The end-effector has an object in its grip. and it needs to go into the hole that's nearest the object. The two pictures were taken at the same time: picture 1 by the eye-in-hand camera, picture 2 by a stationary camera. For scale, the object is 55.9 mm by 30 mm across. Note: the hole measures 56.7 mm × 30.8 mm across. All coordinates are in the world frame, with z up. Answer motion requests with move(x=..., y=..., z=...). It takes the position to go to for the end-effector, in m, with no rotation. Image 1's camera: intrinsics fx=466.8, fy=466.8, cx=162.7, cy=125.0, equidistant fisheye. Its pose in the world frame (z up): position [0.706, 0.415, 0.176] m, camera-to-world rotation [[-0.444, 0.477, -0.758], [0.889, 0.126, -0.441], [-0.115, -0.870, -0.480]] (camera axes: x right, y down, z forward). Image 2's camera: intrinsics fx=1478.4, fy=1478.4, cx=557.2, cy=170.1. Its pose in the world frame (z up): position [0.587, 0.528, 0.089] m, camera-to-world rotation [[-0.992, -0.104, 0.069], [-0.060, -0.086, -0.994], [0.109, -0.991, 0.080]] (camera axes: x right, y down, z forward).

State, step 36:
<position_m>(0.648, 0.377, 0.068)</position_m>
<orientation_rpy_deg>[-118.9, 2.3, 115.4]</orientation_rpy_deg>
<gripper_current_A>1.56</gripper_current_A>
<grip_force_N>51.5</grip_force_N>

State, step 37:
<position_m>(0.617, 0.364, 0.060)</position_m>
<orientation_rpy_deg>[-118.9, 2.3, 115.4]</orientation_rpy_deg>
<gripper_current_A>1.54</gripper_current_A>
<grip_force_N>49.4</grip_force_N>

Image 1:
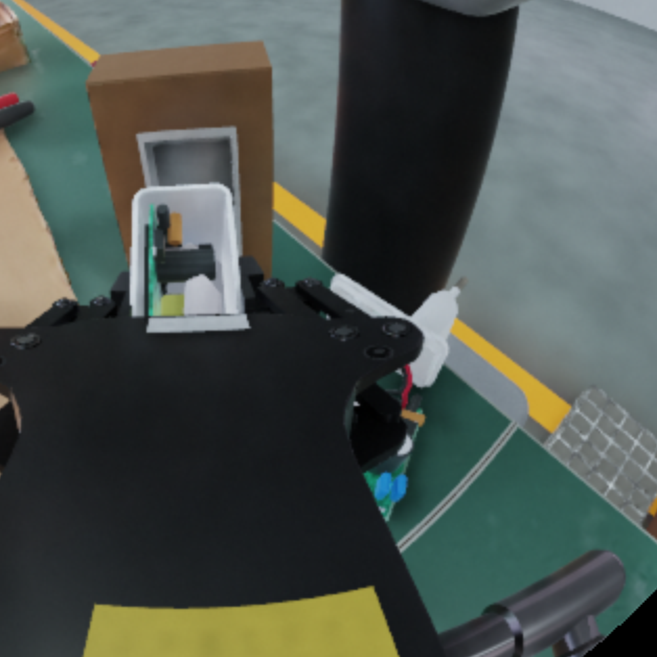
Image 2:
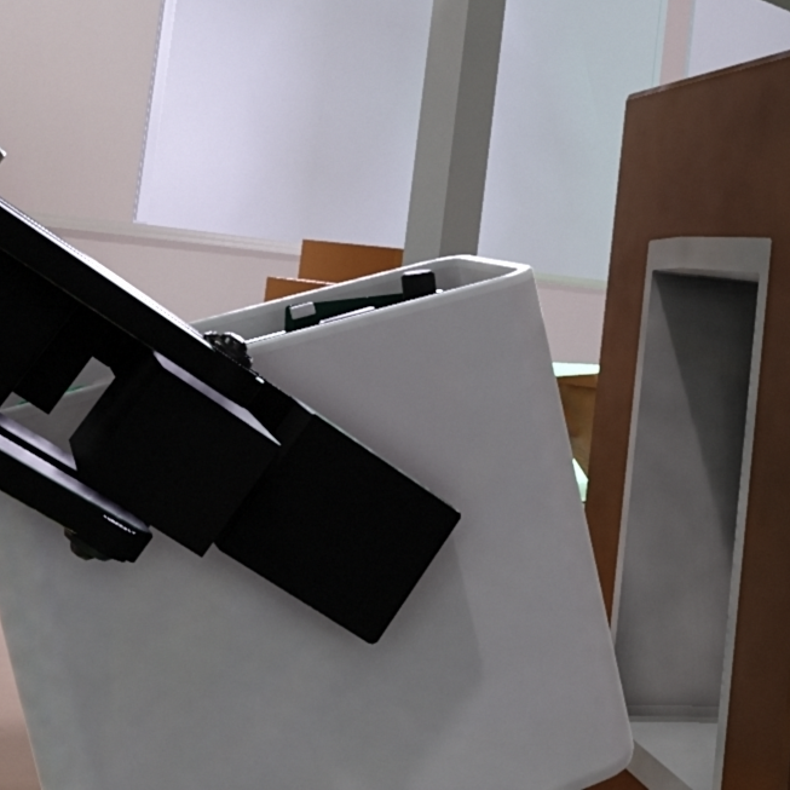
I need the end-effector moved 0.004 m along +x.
move(x=0.621, y=0.364, z=0.060)
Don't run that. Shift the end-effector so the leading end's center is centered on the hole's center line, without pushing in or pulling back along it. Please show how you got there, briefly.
Now at (0.617, 0.364, 0.060)
Move by (-0.001, 0.002, -0.001)
x: 0.617 - 0.001 = 0.616
y: 0.364 + 0.002 = 0.366
z: 0.060 - 0.001 = 0.059
Answer: move(x=0.616, y=0.366, z=0.059)
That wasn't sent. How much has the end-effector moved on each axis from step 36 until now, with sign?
(-0.031, -0.013, -0.008)
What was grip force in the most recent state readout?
49.4 N
